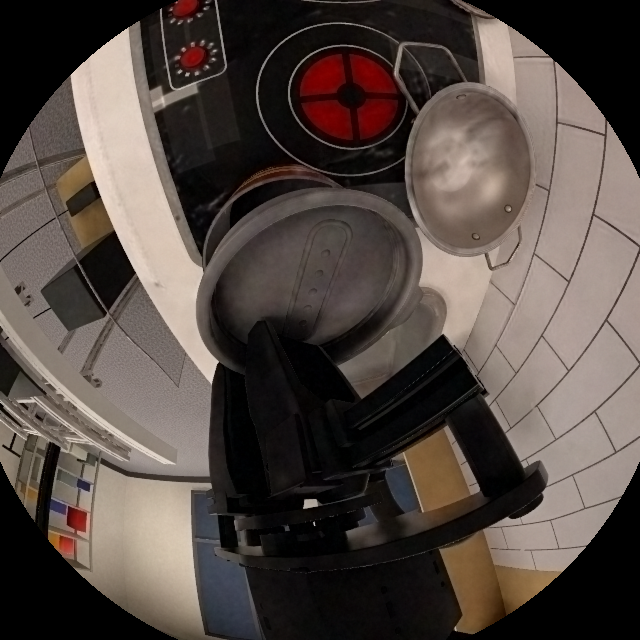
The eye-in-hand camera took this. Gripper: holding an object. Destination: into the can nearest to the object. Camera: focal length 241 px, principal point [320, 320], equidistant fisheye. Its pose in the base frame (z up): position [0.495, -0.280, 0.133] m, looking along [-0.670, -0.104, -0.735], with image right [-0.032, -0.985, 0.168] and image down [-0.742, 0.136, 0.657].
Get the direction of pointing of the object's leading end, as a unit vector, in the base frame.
[0.12, 0.19, -0.97]

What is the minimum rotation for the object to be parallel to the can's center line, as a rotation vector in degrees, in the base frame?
[-11, 7, 0]

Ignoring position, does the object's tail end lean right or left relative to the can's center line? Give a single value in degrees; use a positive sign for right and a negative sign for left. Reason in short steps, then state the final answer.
Leading end at [311, 288]
10 mm back along its center line: [323, 311]
If it were straight, that would be at [316, 309]
The difference has a component of 6.7 px right
At about 3.73 px/mm, that's 6.7 / 3.73 = 1.8 mm
Its tail end leans asin(1.8 / 10) = 10° that way, so its leading end points left
Answer: +10

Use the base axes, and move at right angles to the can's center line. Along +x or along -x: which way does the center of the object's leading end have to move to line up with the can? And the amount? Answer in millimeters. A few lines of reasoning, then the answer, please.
Move right ≈ -4.0 mm, along [0.10, -1.00, 0.00]
Move to the far side ≈ 0.8 mm, along [-1.00, -0.10, 0.00]
x: -4.0 × 0.1 + 0.8 × -1.0 = -1.2 mm
Answer: 1.2 mm -x

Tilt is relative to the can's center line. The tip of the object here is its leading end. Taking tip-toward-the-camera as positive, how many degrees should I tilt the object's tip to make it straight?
-8 degrees

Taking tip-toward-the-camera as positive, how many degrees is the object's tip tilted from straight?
8 degrees

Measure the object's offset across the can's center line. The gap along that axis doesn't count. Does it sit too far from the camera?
No.

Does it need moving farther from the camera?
Yes.

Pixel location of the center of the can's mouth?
[294, 268]

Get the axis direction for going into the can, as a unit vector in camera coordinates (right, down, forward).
[-0.17, -0.66, 0.74]

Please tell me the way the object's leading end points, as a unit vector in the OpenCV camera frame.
[-0.36, -0.70, 0.61]

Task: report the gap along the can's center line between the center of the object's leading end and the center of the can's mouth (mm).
15.6

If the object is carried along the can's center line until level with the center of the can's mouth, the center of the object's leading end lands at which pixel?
[304, 264]
